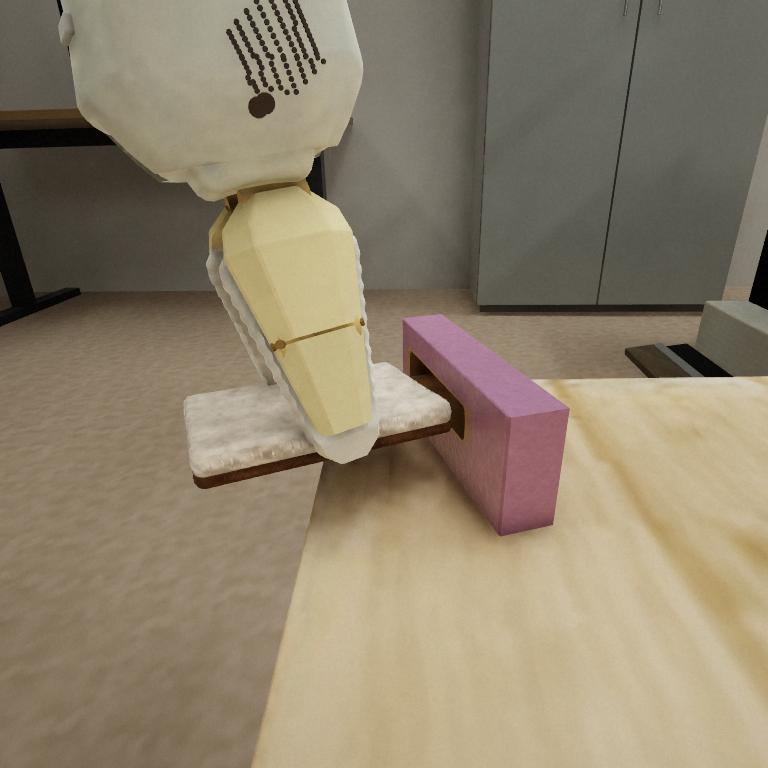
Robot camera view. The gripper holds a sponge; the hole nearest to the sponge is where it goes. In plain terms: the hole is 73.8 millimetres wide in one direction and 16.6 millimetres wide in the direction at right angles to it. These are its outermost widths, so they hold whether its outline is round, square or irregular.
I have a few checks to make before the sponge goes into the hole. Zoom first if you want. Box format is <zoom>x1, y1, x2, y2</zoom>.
<zoom>180, 180, 640, 640</zoom>
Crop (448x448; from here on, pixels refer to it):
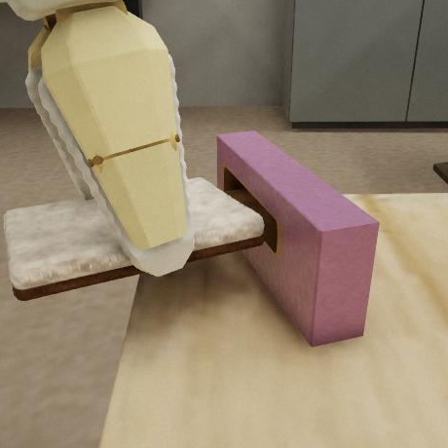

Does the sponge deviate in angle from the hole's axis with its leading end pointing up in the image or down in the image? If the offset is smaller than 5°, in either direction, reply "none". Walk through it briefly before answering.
Leading end at (232, 206)
50 mm back along its center line: (134, 226)
If it were straight, that would be at (131, 220)
The difference has a component of 5.6 px down in the image
At about 2.15 px/mm, that's 5.6 / 2.15 = 2.6 mm
Its back end leans asin(2.6 / 50) = 3° that way, so its leading end points up in the image
So: none

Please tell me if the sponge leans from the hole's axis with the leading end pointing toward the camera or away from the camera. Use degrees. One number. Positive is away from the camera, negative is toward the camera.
7

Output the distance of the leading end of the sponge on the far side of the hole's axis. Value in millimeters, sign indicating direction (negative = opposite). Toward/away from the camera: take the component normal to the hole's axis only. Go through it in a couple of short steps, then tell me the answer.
Leading end at (232, 206), hole at (247, 204)
Gap along the axis ≈ 7.9 mm
Pushed straight in, it lands at (247, 204)
Its miss has a component of 0.0 px toward the camera
Scale that way ≈ 0.66 px/mm
Offset = 0.0 / 0.66 = 0.0 mm
So: 0.0

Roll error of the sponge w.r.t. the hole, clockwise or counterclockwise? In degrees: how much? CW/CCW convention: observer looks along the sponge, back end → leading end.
counterclockwise, 6°

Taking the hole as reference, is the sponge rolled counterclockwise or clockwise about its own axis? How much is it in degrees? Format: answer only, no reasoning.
counterclockwise, 6°

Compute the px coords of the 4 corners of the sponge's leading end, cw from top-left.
(203, 177), (267, 215), (267, 243), (205, 199)

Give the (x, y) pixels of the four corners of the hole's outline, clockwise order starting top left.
(223, 164), (278, 221), (276, 255), (223, 191)

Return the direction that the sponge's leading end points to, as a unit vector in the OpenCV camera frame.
[0.92, -0.17, 0.35]

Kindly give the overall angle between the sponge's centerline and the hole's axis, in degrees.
7°
